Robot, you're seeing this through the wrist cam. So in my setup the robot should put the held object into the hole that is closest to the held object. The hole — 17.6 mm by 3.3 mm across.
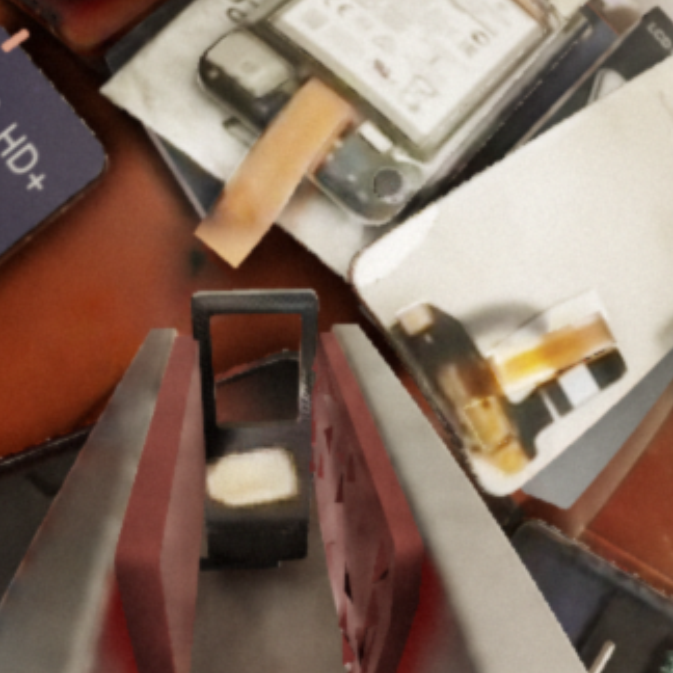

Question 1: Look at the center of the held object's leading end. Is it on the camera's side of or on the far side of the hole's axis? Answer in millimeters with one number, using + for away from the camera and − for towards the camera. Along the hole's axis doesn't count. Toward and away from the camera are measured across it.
-1

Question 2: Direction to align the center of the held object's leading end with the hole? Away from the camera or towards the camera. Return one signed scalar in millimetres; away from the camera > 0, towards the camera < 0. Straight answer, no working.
+1

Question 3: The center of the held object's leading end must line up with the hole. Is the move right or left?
left

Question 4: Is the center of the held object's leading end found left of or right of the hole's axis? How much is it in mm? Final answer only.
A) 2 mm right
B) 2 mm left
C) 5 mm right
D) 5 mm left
C
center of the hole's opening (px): (226, 563)
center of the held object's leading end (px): (257, 560)
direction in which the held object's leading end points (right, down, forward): [0.05, 0.88, 0.47]
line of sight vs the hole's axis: 49.4°
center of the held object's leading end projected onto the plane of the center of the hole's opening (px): (257, 565)

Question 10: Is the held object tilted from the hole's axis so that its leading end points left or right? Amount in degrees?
right, 0.8°
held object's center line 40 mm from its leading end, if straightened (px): (256, 320)
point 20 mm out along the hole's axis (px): (221, 459)
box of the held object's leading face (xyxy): [208, 555, 307, 565]

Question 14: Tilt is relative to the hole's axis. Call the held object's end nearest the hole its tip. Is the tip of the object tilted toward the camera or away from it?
away

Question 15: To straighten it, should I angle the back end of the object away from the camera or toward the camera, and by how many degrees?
Away from the camera, 3.6 degrees
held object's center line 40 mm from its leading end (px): (252, 326)

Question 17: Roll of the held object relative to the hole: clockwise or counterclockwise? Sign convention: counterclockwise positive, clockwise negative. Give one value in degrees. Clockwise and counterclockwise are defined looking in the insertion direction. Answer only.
-0.6

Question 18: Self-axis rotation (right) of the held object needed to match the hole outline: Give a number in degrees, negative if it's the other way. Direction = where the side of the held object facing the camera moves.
+0.6
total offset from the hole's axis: 5 mm
